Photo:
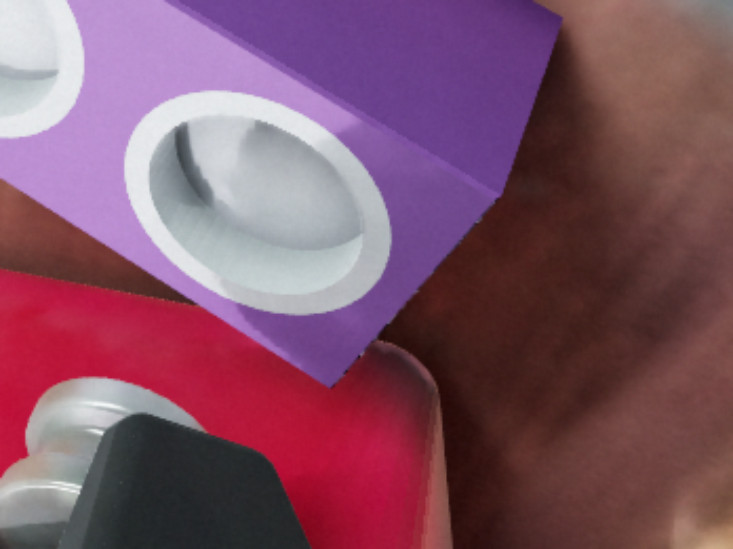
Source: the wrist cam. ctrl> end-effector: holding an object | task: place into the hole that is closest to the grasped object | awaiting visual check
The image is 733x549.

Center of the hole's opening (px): (251, 207)
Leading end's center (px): (129, 444)
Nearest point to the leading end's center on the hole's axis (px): (153, 382)
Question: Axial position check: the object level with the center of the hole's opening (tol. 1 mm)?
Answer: No
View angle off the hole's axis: 46°
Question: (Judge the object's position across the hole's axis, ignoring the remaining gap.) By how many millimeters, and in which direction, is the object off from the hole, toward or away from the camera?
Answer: 9.1 mm away from the camera
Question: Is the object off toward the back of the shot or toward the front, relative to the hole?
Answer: Toward the back
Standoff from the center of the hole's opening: 22.3 mm
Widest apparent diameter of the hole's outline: 231 px
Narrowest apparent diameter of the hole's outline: 159 px
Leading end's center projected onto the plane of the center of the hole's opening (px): (226, 269)
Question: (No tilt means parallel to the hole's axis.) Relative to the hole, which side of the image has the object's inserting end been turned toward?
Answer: Left
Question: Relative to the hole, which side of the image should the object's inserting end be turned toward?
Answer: Right
